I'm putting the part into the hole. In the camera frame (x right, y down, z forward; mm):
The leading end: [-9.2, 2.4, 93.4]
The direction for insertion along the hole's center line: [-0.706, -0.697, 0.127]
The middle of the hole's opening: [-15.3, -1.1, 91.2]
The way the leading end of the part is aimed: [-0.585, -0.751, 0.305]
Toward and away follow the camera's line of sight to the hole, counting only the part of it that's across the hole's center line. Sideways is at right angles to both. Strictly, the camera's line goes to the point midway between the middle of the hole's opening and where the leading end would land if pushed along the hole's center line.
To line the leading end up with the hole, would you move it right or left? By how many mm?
left, 2 mm
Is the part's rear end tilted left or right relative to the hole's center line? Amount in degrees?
left, 8°
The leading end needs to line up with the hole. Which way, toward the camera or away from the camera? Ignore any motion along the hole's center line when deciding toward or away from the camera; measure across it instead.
toward
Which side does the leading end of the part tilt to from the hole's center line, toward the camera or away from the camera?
away
